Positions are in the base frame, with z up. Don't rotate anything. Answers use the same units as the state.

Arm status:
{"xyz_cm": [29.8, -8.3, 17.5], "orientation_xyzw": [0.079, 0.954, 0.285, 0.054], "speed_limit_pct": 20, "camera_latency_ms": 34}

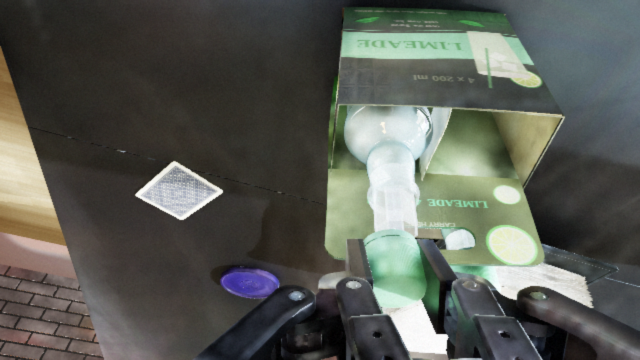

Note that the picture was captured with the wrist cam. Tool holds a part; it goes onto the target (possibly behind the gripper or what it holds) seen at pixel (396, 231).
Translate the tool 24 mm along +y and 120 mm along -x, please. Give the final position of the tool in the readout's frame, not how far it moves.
[17.8, -5.9, 17.5]

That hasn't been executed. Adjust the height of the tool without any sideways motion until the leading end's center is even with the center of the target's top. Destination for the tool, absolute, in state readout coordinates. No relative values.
[29.8, -8.3, 16.7]

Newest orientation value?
[0.079, 0.954, 0.285, 0.054]
